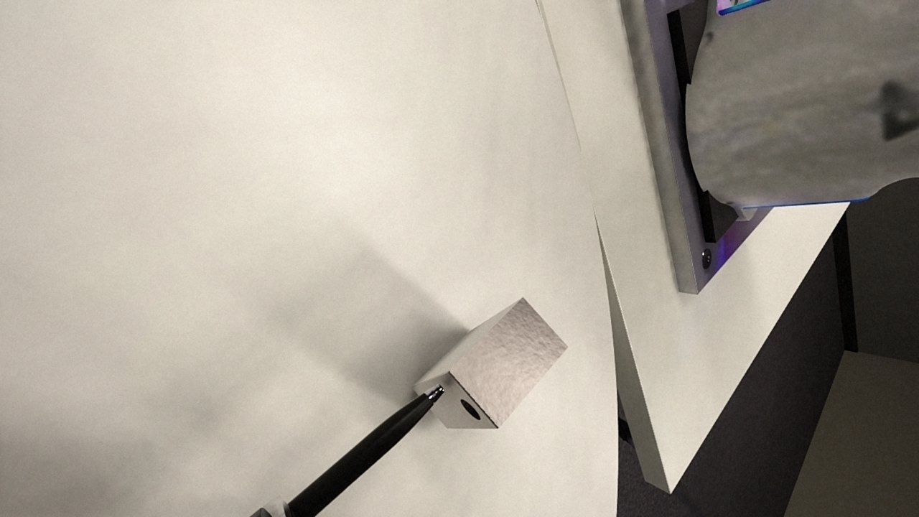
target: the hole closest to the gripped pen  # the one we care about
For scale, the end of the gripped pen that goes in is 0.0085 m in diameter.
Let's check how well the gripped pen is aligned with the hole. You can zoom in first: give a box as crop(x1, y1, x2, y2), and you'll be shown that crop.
crop(350, 340, 510, 500)
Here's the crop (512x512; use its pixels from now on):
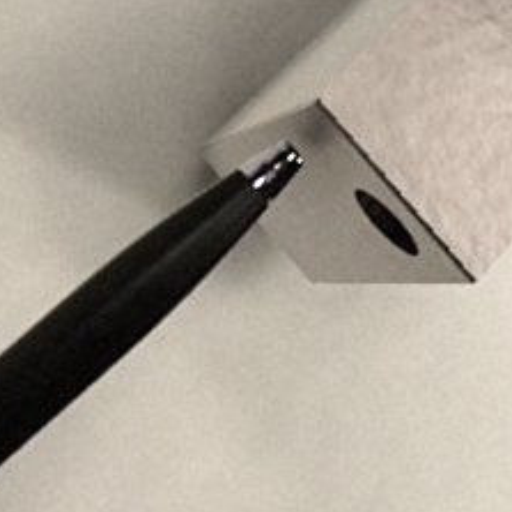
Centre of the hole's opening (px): [386, 222]
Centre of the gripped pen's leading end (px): [294, 151]
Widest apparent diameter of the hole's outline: 91 px
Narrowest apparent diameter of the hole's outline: 23 px
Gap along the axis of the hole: 1 mm
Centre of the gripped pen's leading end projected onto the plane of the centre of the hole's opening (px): [303, 141]
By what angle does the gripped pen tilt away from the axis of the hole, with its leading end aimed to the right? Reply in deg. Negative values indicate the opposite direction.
4
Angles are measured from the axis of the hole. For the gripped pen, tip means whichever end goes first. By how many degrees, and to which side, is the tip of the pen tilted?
4° to the right
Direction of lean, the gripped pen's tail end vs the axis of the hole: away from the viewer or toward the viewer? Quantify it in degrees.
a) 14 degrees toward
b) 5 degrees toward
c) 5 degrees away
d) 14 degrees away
c
